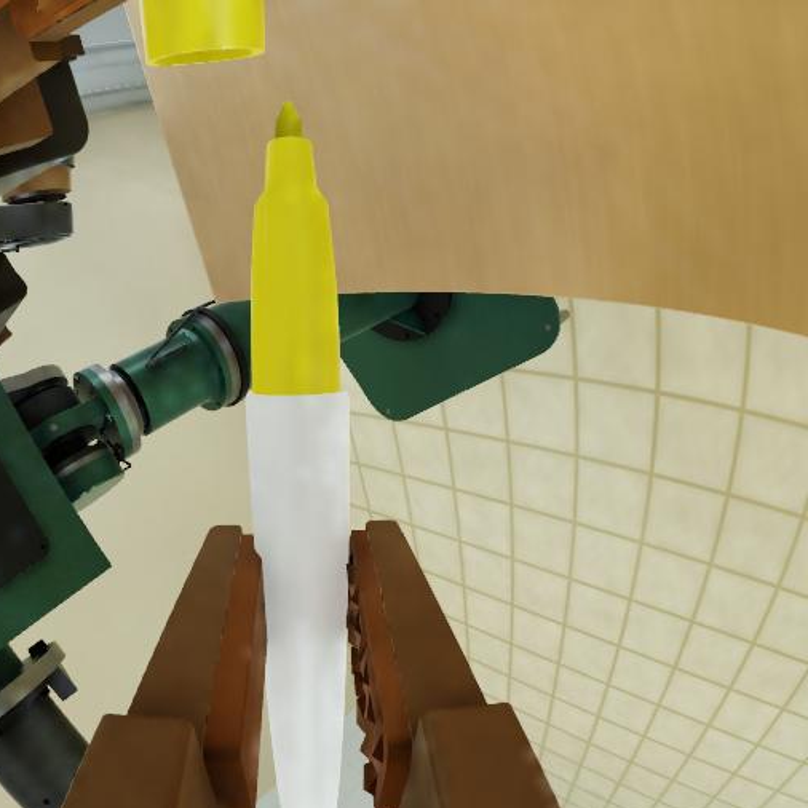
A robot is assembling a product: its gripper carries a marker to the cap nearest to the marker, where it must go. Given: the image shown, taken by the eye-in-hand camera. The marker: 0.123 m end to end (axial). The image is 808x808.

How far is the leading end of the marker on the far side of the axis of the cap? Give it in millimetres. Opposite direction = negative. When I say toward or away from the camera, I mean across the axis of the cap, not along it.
2.6

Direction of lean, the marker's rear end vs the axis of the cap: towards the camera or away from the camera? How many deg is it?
towards, 26°

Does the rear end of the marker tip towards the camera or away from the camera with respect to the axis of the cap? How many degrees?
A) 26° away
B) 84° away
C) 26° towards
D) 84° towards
C

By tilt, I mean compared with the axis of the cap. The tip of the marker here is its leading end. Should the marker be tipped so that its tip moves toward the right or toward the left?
Its tip should move toward the left.
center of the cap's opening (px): (205, 56)
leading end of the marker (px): (287, 102)
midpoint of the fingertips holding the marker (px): (305, 568)
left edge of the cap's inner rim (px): (153, 63)
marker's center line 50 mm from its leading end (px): (300, 505)
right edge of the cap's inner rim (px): (258, 51)
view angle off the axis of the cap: 82°
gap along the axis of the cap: 6.5 mm
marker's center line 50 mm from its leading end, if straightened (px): (300, 432)
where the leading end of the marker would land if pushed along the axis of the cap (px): (285, 53)
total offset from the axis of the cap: 9.4 mm
